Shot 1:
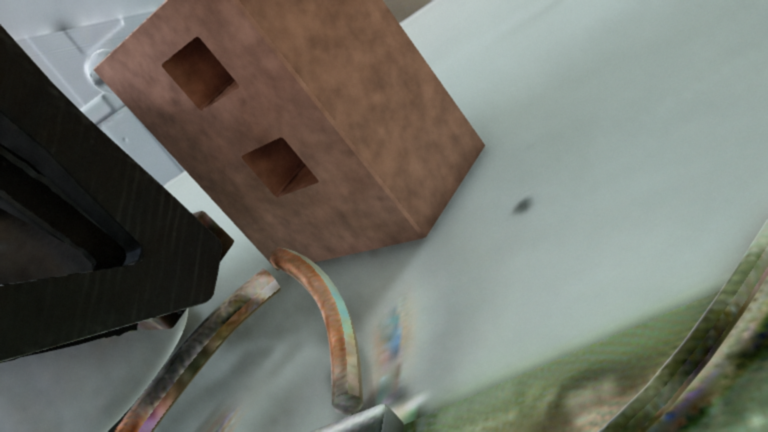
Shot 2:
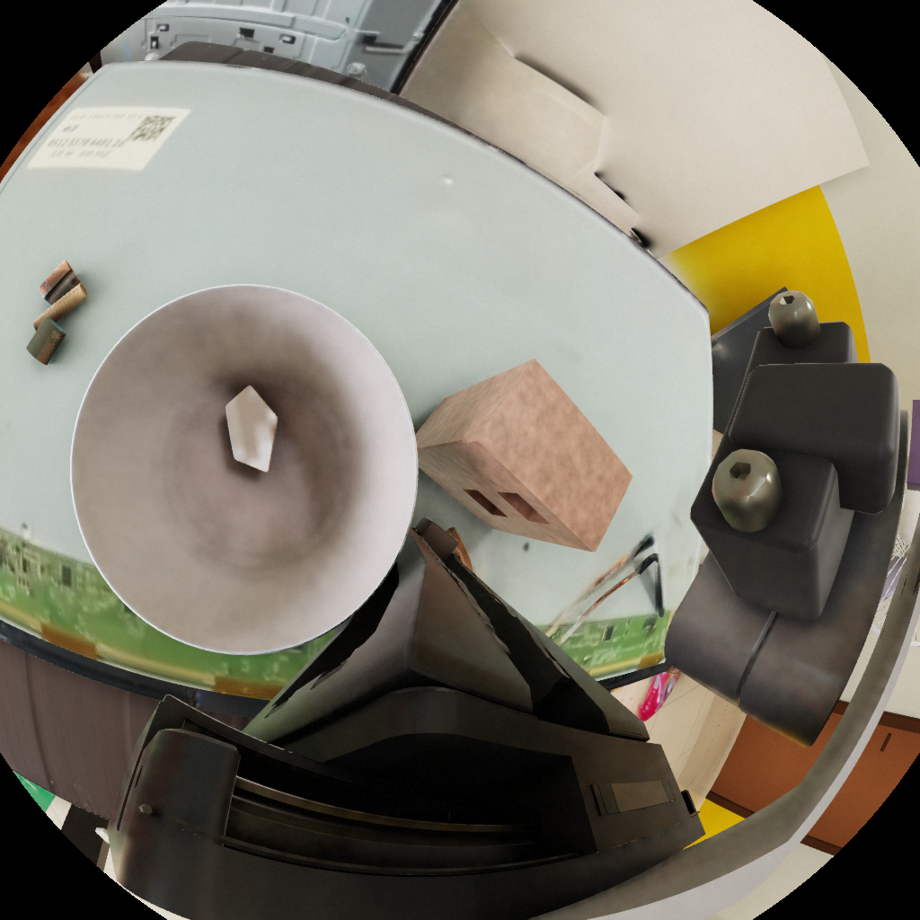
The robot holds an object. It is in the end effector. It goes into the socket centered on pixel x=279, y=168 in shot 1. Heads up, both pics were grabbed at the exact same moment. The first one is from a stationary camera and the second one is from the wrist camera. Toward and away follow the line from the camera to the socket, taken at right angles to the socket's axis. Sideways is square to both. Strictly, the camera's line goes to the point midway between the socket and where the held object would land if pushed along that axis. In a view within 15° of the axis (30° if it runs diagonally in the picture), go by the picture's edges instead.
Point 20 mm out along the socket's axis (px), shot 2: (451, 551)
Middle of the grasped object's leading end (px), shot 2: (441, 528)
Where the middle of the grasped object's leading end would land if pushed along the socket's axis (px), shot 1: (254, 174)
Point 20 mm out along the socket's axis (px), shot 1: (215, 239)
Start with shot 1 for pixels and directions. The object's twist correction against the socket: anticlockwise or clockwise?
The twist correction is anticlockwise.
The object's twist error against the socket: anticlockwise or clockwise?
The twist error is clockwise.
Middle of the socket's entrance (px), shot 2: (485, 503)
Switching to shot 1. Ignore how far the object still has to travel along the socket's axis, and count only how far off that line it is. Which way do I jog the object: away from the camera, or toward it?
toward
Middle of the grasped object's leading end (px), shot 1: (204, 229)
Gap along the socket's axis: 16.3 mm
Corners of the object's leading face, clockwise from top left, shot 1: (172, 218), (204, 208), (237, 240), (203, 247)
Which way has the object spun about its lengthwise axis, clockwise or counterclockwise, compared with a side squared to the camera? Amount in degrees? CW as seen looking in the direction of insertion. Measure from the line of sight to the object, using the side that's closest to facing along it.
Clockwise, 18°
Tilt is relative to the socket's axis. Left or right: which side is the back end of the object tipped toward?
Right
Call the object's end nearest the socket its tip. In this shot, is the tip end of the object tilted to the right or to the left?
It's tilted to the left.
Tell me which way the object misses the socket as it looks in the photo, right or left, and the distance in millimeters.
Left, 2.8 millimeters
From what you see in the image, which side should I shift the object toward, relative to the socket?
The right
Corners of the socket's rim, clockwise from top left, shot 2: (462, 489), (477, 490), (508, 517), (491, 514)
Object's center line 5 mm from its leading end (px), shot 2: (432, 541)
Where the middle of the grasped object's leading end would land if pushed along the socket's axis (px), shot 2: (469, 488)
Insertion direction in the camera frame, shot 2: [0.56, -0.77, 0.30]
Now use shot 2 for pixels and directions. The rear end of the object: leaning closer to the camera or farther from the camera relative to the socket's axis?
Farther
